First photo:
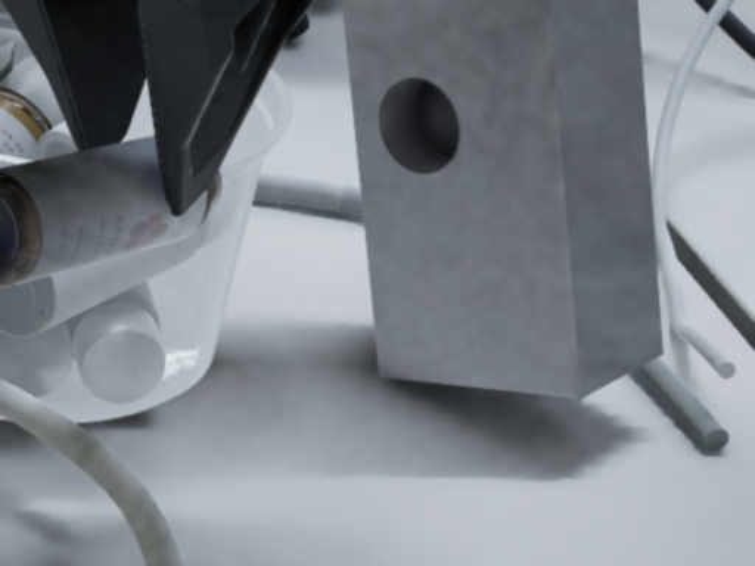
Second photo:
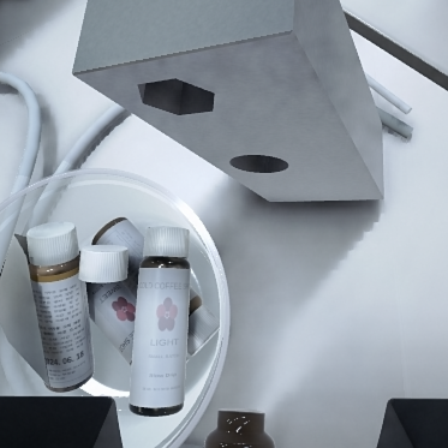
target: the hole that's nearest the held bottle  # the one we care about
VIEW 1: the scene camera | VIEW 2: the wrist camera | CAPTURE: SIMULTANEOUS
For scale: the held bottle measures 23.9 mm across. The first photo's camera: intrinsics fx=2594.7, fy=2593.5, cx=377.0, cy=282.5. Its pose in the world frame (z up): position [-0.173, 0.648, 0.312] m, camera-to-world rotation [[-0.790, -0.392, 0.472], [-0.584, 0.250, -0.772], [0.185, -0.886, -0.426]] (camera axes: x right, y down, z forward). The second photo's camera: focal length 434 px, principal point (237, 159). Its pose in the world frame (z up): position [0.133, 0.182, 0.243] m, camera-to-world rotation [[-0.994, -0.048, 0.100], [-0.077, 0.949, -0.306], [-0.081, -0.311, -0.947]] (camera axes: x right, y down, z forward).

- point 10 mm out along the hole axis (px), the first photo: (395, 134)
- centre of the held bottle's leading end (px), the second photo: (241, 411)
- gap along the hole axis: 90 mm
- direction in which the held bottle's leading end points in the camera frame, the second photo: [0.06, -0.92, 0.39]
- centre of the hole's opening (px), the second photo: (259, 164)
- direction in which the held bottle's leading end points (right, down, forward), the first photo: [0.54, -0.18, 0.82]
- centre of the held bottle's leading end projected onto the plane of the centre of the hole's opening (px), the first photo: (422, 103)
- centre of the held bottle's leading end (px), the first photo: (193, 181)
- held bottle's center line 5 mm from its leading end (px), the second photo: (240, 428)
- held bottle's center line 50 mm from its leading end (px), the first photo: (48, 216)
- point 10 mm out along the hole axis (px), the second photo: (257, 187)
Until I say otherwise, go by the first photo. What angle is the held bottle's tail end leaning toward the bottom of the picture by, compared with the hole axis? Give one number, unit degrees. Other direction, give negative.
-3
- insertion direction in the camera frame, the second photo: [0.08, -0.95, 0.31]
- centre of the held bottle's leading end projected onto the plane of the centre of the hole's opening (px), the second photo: (257, 159)
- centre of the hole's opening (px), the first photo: (418, 126)
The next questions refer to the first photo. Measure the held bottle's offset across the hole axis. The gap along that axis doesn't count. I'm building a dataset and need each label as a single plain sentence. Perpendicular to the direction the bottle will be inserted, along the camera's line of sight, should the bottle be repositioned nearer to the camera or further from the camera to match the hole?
It should be repositioned further from the camera.
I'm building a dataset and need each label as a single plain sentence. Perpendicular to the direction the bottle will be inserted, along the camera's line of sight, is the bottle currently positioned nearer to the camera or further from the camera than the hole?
It is positioned nearer to the camera.
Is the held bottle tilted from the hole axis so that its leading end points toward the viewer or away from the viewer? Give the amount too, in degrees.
away, 4 deg
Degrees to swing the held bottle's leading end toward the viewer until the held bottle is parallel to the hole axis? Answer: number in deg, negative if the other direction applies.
4
